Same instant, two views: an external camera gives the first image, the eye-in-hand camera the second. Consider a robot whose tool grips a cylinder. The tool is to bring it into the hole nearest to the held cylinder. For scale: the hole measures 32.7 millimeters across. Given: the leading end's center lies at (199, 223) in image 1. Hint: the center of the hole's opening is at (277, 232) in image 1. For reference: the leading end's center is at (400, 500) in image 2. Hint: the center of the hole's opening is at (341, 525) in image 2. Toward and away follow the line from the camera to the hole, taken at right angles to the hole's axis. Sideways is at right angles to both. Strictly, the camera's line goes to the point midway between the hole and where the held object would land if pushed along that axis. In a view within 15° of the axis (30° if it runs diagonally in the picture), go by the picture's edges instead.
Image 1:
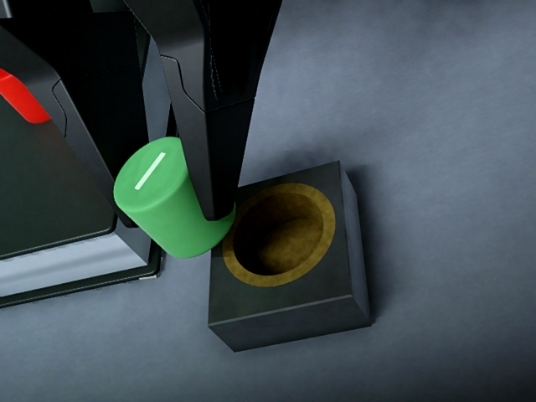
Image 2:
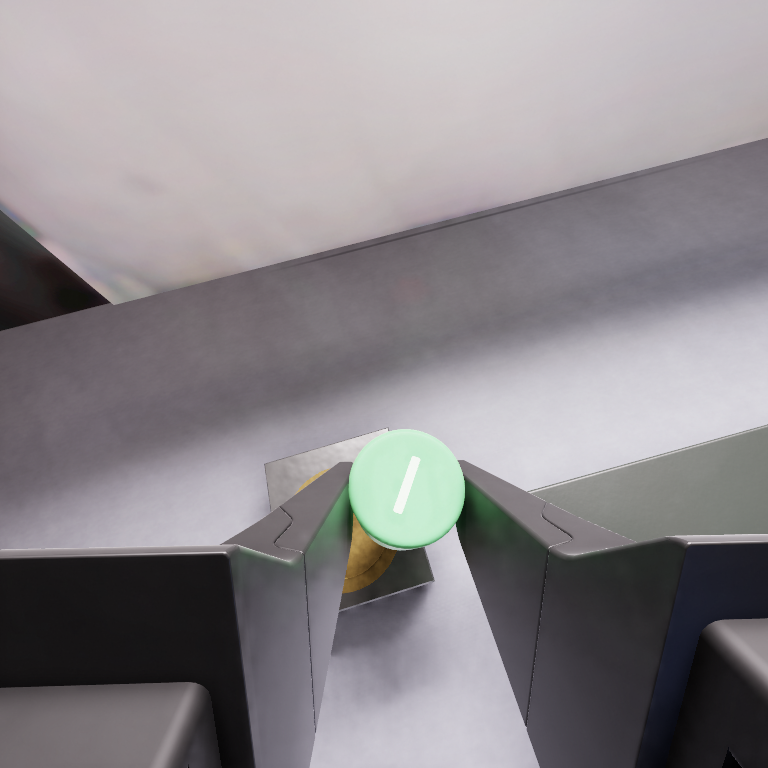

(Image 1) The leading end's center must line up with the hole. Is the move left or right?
right

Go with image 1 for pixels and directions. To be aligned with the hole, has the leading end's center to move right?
yes

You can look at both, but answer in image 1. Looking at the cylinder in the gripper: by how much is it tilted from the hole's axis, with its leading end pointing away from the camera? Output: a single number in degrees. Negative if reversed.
-5
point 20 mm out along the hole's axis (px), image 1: (254, 199)
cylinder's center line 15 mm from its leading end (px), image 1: (174, 196)
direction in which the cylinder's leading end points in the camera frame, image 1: [0.46, 0.57, 0.68]
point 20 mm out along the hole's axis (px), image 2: (329, 518)
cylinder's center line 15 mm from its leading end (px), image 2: (403, 492)
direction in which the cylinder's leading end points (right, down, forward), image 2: [-0.02, 0.42, 0.91]
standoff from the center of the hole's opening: 15.1 mm
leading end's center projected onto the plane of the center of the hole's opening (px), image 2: (402, 507)
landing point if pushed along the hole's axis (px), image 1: (219, 246)
